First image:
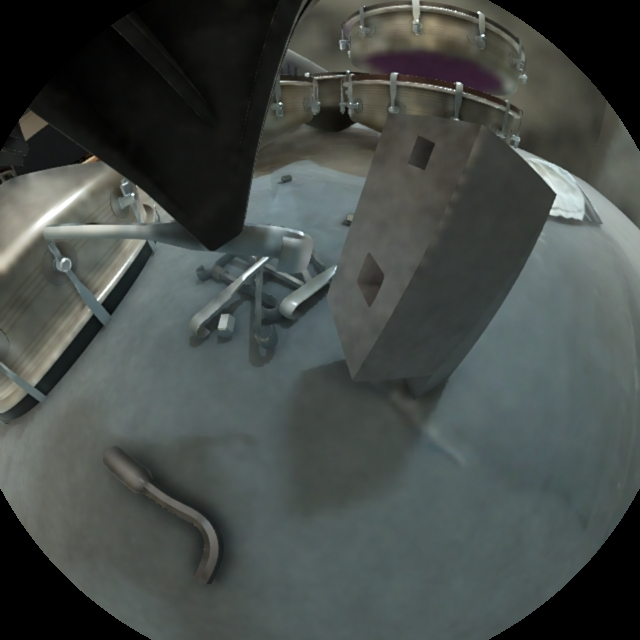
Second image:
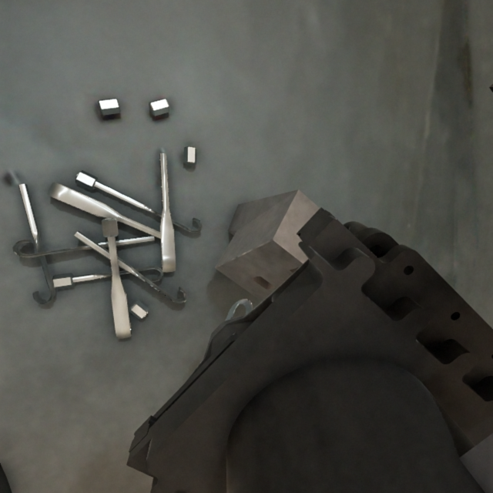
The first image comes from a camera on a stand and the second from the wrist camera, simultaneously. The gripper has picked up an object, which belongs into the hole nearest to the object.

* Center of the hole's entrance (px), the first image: [369, 279]
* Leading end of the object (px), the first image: [310, 253]
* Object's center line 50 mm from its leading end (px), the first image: [147, 236]
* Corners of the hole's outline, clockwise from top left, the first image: [368, 250], [385, 276], [369, 309], [356, 281]
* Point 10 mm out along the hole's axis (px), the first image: [340, 275]
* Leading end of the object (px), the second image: [246, 301]
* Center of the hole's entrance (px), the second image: [263, 282]
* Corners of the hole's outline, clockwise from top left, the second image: [250, 278], [259, 275], [276, 287], [266, 289]
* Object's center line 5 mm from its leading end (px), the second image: [243, 307]
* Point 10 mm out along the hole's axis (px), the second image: [257, 294]
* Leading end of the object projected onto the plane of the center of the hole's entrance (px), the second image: [258, 277]
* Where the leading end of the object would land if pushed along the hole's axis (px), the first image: [366, 261]
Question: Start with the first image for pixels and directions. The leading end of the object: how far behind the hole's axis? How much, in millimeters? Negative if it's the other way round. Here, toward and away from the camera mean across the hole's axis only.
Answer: 3.8
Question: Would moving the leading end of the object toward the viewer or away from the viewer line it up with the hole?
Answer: Toward
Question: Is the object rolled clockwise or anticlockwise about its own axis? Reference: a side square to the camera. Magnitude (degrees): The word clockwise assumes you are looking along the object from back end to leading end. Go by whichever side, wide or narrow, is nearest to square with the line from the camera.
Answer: Clockwise, 18°
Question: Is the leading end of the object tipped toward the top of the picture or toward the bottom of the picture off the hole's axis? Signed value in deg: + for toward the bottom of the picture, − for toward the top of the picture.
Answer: 3
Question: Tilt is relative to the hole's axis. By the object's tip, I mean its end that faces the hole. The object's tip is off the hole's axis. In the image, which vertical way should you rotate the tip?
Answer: Up
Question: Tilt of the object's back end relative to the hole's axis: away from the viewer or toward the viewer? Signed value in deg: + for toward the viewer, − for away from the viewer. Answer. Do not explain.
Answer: 1
